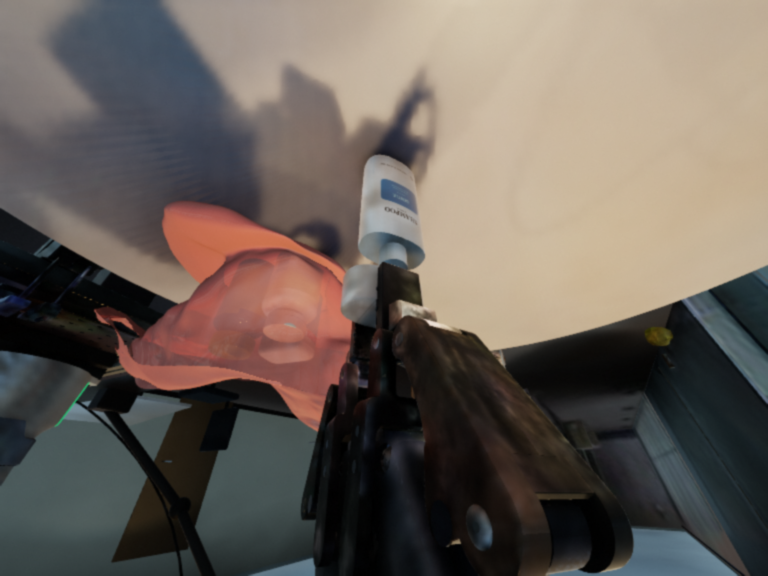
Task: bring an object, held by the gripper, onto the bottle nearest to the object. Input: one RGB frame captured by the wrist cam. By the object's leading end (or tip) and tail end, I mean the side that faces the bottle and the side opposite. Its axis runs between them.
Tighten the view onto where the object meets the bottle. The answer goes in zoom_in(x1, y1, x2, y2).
zoom_in(340, 220, 450, 330)
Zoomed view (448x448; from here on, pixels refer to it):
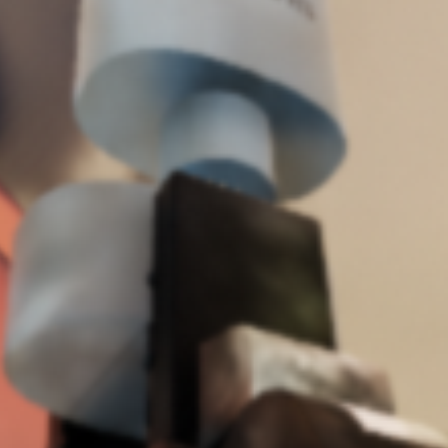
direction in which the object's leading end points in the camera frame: [-0.02, -0.79, 0.61]
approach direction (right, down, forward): [-0.01, -0.79, 0.61]
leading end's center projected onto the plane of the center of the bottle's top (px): (176, 174)
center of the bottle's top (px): (215, 200)
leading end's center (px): (177, 265)
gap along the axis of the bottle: 17.1 mm
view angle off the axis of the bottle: 48°
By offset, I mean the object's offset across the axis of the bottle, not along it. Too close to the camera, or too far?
Too close.
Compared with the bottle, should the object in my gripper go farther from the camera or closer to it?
It should go farther from the camera.
